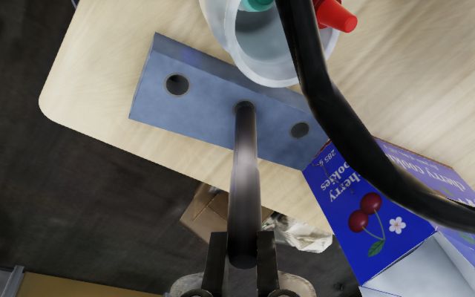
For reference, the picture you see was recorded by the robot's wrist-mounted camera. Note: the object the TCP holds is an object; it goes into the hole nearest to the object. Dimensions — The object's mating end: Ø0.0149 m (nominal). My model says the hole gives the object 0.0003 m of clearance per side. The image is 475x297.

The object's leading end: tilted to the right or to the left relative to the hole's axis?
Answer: right
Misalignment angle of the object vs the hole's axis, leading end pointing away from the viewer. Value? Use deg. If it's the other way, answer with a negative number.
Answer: 3
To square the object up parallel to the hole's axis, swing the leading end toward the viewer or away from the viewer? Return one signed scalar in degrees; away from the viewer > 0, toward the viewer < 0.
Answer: -3
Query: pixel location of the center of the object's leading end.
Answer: [245, 113]
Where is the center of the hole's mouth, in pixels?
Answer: [244, 109]
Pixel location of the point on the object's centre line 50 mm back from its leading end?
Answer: [245, 158]
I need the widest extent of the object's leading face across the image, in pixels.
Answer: 20 px
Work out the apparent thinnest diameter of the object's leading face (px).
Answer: 17 px
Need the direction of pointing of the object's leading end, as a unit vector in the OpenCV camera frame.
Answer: [0.02, -0.63, 0.78]
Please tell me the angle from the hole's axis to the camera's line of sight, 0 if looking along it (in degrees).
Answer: 34°
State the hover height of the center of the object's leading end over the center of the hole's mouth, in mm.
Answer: 5 mm
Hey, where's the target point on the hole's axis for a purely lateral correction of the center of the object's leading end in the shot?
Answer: [245, 113]
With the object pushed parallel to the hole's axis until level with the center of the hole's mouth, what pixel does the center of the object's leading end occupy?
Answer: [244, 109]
